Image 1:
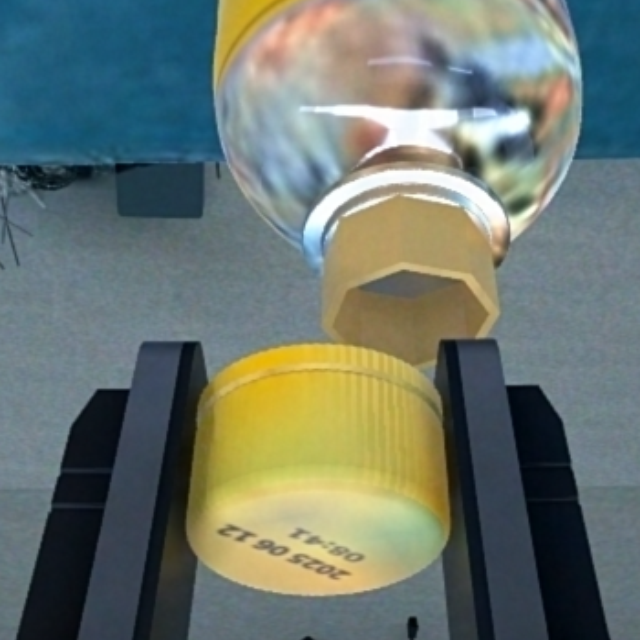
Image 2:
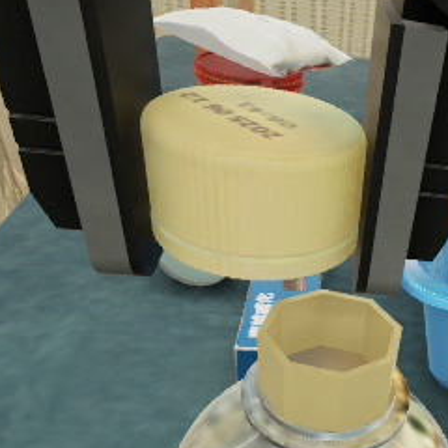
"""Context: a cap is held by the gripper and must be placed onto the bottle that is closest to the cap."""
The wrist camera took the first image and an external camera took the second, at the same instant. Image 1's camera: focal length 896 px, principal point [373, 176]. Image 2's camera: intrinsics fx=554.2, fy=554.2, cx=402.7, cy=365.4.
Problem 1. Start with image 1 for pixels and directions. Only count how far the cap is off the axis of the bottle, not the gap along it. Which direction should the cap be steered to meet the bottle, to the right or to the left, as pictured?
It should be steered to the right.
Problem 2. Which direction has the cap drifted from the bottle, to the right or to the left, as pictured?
It has drifted to the left.
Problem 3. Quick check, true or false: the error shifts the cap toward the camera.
True
